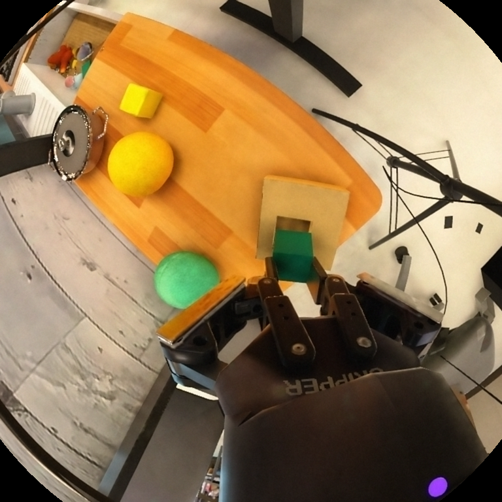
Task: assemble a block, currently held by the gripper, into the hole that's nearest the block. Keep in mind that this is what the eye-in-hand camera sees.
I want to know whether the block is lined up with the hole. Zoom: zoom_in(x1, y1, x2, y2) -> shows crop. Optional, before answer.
zoom_in(260, 180, 360, 280)
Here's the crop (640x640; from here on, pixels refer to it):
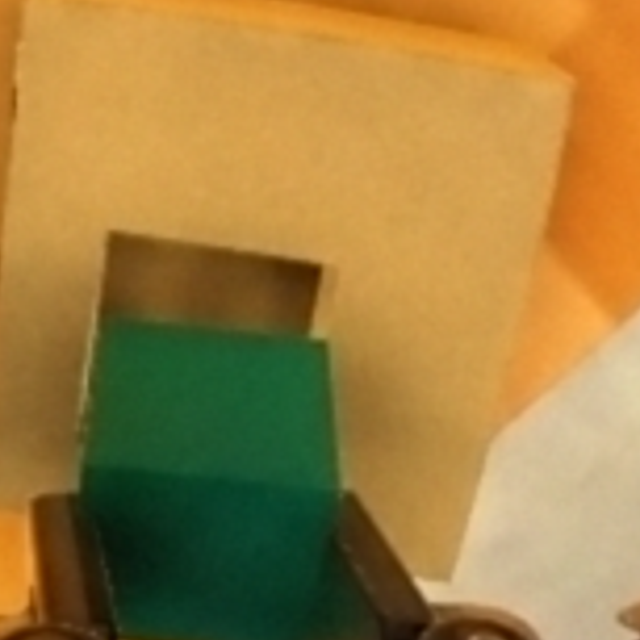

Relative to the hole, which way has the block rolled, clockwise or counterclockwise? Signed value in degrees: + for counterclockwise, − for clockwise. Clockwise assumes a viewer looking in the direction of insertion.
3

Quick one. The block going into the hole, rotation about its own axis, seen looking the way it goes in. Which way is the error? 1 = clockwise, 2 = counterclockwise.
2

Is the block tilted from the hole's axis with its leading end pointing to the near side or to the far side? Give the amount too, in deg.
14° to the near side

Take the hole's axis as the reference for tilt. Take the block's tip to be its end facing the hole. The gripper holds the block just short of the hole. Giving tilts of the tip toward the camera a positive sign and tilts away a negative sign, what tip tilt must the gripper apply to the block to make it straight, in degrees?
-14°

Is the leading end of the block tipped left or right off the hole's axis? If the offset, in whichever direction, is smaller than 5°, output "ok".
ok

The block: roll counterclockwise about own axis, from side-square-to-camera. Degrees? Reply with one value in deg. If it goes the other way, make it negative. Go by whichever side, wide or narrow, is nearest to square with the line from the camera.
-5

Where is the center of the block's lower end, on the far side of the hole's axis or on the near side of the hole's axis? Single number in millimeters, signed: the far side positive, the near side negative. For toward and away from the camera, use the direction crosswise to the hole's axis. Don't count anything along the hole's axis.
5.4

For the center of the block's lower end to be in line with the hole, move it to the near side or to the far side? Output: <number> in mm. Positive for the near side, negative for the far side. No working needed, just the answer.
5.4
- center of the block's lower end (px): (203, 416)
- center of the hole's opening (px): (204, 357)
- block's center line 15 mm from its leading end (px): (200, 490)
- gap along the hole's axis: 7.2 mm
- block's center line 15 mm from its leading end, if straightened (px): (201, 465)
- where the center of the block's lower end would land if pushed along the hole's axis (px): (204, 394)
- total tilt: 14°
